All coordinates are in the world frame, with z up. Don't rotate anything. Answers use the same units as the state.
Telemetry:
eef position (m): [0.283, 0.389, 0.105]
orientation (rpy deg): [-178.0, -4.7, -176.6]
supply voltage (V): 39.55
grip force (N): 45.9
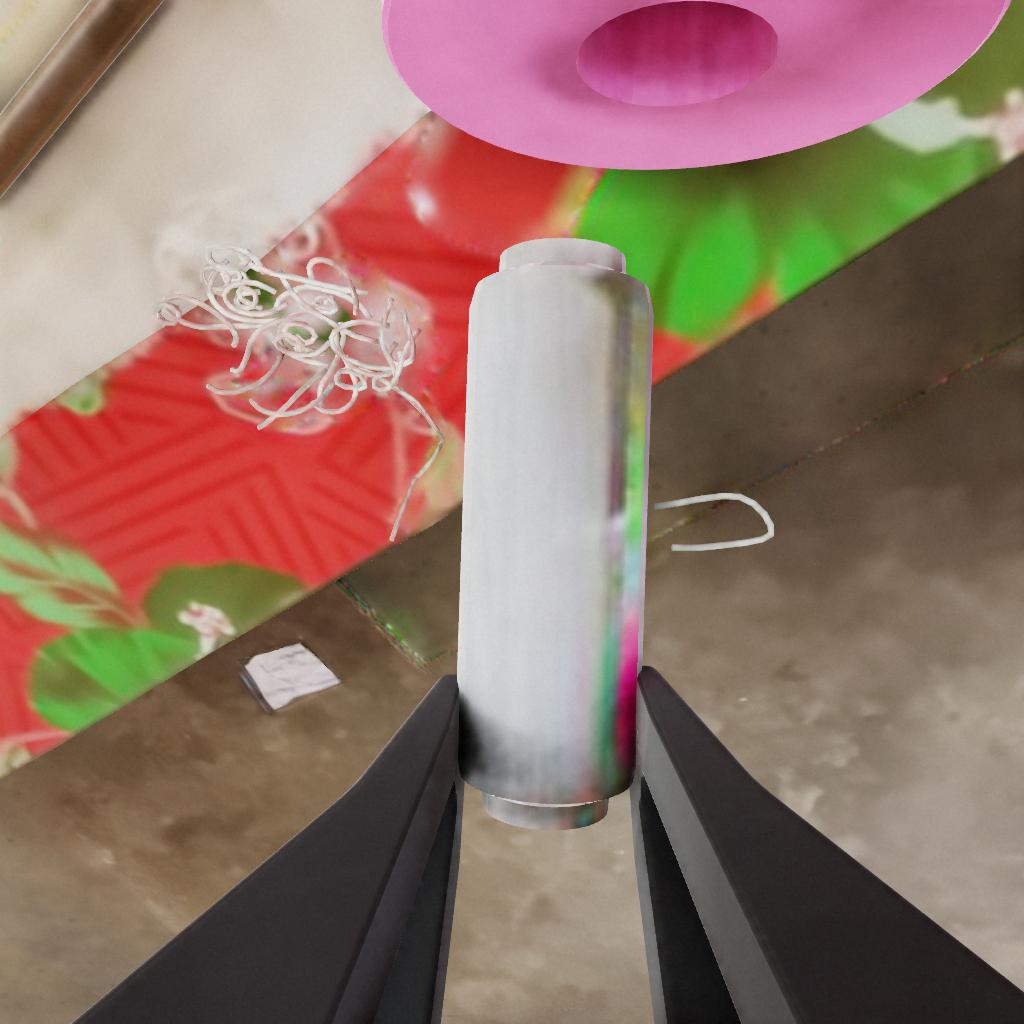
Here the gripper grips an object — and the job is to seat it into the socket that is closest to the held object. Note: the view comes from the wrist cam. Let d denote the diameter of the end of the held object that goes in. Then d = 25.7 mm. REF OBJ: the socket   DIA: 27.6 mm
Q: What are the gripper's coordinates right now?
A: [0.283, 0.389, 0.105]
